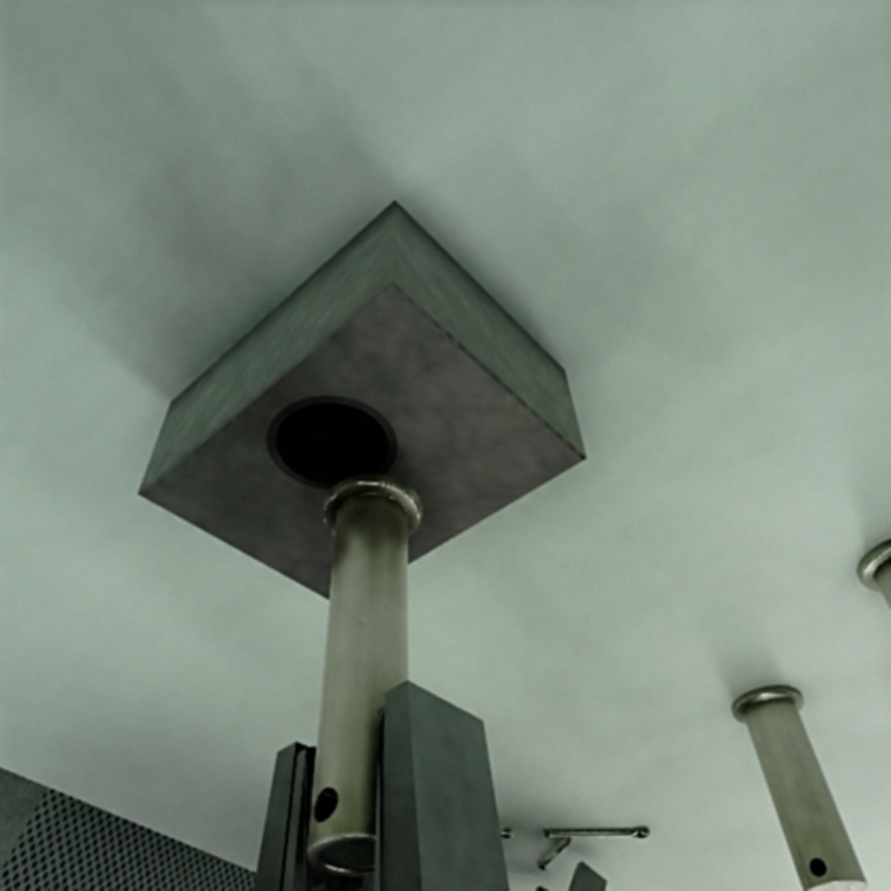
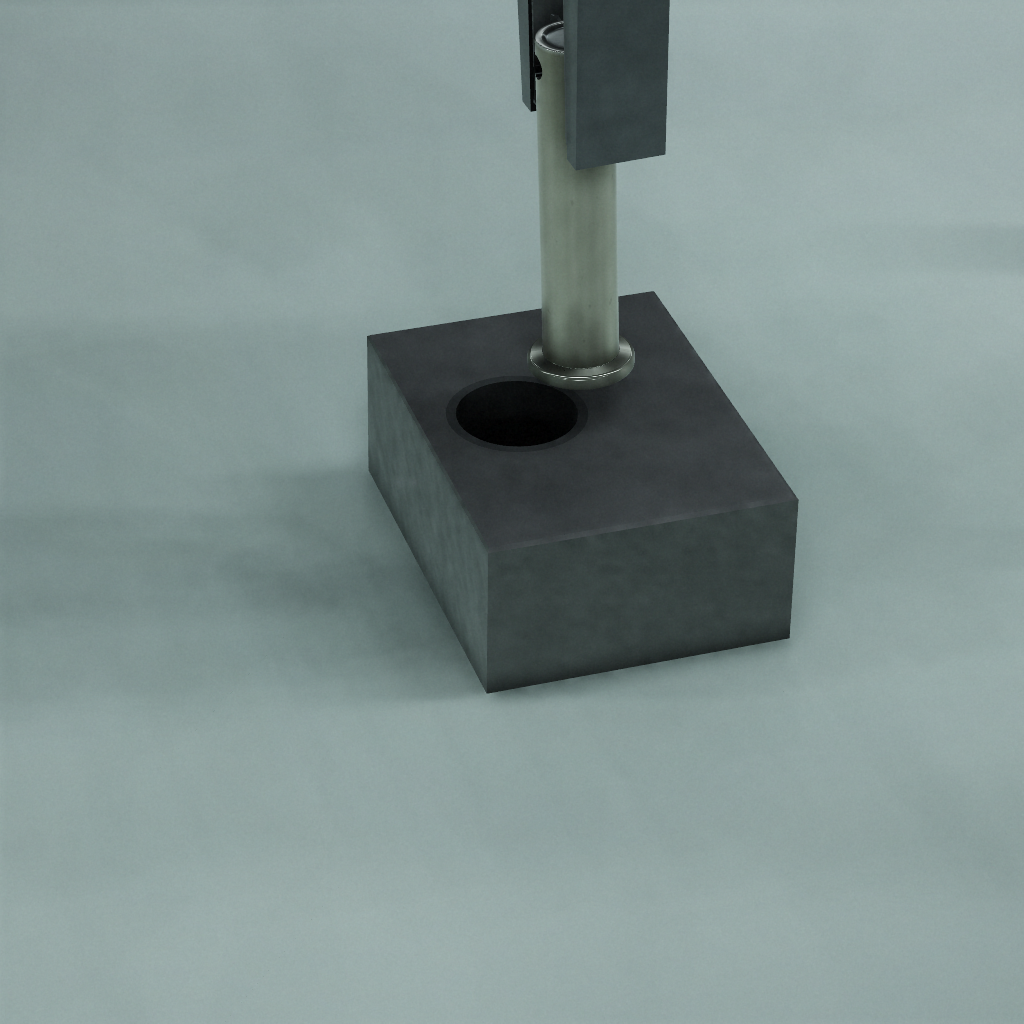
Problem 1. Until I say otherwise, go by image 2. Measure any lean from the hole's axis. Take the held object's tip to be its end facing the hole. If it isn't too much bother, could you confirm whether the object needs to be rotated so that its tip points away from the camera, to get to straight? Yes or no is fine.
Yes
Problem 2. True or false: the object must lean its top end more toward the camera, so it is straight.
True
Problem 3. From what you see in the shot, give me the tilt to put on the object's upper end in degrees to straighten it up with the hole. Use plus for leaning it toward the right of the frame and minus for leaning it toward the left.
2°
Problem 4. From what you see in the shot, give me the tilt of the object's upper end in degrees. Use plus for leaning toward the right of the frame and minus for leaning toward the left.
-2°
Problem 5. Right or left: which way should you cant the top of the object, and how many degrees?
Right, 2 degrees
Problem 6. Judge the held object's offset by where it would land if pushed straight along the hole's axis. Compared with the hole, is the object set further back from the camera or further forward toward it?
Further back
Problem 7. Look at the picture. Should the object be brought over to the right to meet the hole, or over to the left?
left
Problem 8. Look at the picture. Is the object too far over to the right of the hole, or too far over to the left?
right
